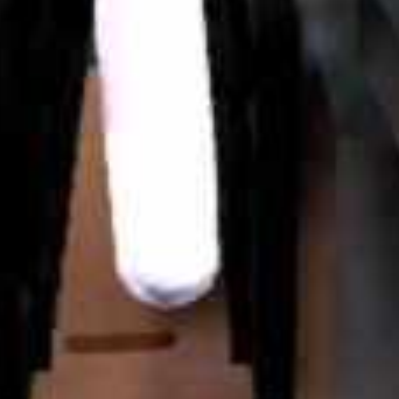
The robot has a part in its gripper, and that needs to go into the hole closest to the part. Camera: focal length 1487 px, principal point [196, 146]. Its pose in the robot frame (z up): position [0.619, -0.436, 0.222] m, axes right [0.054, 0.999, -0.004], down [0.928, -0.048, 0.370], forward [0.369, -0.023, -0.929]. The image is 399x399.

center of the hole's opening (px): [120, 342]
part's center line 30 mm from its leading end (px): [153, 48]
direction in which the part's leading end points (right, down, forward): [0.04, 0.84, 0.54]
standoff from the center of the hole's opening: 1.6 mm
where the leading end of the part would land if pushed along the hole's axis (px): [170, 312]
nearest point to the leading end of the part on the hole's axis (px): [119, 328]
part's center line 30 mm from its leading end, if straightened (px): [154, 24]
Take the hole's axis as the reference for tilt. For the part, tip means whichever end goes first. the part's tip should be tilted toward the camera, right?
yes
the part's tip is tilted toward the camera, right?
no
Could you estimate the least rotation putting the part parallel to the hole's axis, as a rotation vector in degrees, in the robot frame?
[0, -11, 0]
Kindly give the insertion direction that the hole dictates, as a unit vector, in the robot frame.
[1.00, -0.01, 0.00]
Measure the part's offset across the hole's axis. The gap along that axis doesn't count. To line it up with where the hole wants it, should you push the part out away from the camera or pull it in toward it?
Pull in
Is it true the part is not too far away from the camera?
No
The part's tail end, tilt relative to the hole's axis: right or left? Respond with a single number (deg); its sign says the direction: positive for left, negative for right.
0.6
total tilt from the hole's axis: 11.1°
